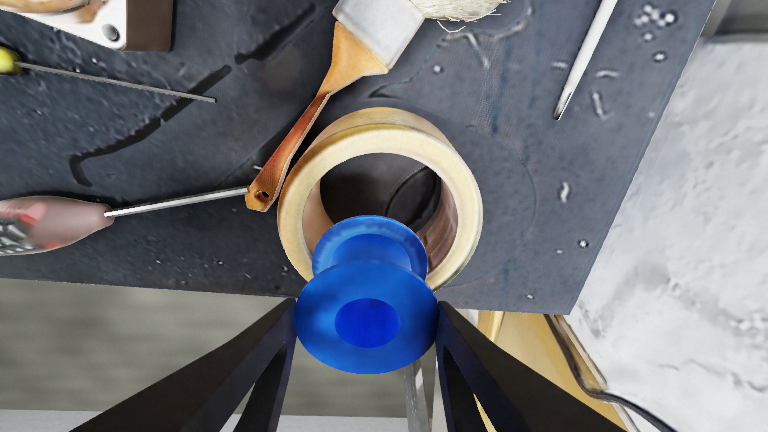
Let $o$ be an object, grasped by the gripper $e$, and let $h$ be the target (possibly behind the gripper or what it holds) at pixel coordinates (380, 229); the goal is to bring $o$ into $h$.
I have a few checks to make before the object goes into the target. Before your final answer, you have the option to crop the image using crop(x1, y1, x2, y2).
crop(180, 90, 480, 390)
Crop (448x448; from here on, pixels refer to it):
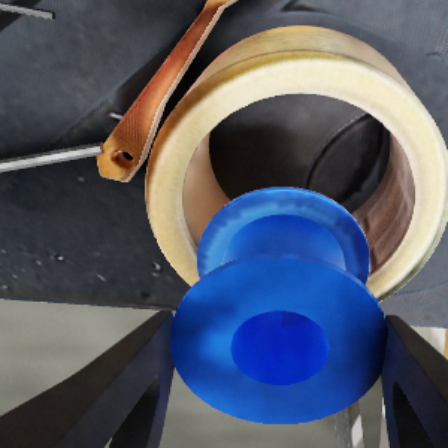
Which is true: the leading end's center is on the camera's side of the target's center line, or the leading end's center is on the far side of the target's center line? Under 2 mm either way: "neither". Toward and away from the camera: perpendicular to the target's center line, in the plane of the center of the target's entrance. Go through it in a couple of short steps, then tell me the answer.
Leading end at [284, 263], target at [299, 208]
Gap along the axis ≈ 27.4 mm
Pushed straight in, it lands at [286, 216]
Its miss has a component of 8.8 px away from the camera
Scale that way ≈ 2.54 px/mm
Offset = 8.8 / 2.54 = 3.5 mm
Final answer: Far side
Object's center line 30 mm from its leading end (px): [281, 336]
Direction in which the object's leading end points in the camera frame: [-0.02, -0.44, 0.90]
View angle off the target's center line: 29 degrees
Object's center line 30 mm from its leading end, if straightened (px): [279, 337]
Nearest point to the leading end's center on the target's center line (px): [299, 254]
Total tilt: 1 degree
